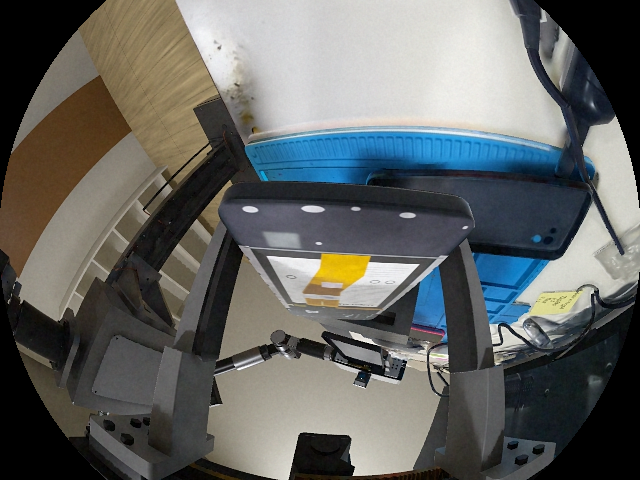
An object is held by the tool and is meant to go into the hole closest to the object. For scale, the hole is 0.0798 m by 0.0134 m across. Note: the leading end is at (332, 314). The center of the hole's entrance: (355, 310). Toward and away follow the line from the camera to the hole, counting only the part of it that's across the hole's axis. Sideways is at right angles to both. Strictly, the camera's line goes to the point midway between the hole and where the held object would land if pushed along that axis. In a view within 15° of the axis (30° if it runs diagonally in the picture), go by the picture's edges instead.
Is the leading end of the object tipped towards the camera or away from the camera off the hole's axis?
Away

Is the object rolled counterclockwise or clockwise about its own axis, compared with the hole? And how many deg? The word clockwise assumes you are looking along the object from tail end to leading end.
Counterclockwise, 17°

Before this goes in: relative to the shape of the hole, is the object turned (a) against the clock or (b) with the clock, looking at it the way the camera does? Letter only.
a

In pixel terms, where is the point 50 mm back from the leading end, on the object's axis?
(334, 302)

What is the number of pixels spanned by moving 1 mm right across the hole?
1.0

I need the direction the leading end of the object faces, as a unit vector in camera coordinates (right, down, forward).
[0.02, 0.49, 0.87]

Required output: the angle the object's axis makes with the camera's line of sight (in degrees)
10°

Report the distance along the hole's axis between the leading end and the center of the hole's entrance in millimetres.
Unclear from this far: about 16 to 40 mm. A closer look would settle it.

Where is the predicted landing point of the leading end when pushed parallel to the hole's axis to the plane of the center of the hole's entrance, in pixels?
(337, 321)

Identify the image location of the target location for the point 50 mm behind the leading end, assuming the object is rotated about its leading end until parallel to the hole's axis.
(315, 291)

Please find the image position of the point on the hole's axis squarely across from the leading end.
(352, 303)

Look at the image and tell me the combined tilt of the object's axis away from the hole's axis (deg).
19°
